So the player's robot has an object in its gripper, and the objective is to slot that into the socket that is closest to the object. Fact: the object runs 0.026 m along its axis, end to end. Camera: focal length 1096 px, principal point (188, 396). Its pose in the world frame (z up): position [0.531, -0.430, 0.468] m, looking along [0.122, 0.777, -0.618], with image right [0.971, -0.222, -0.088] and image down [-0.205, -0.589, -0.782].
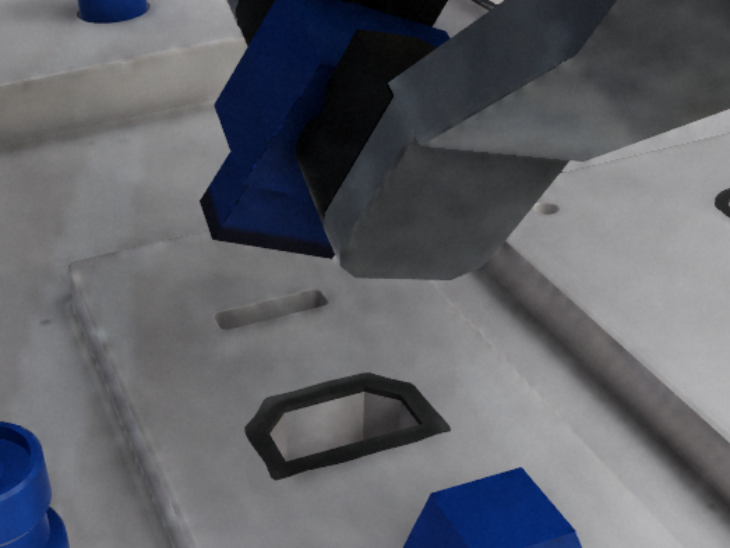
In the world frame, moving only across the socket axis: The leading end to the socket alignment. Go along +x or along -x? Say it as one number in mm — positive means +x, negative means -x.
+6.9
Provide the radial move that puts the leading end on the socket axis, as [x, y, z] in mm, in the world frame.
[6.9, -6.5, 0.0]
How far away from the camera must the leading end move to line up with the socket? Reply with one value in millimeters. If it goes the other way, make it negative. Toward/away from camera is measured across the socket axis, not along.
-4.2
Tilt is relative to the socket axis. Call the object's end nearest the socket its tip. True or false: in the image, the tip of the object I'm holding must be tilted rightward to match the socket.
True
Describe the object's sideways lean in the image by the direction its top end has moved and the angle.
Right, 31°
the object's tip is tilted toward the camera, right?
no
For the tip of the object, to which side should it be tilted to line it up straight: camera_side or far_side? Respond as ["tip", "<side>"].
["tip", "camera_side"]
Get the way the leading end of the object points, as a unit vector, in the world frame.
[-0.45, 0.29, -0.84]
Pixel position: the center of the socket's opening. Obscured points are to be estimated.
(340, 418)
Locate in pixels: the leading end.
(264, 223)
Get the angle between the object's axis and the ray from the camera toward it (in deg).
56
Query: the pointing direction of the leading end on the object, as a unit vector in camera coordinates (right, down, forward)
[-0.43, 0.58, 0.69]
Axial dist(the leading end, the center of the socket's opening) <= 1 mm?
no
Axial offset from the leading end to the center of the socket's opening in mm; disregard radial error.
26.3 mm
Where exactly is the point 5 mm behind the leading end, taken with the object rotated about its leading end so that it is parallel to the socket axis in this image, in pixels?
(262, 185)
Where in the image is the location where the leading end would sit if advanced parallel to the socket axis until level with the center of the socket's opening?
(273, 399)
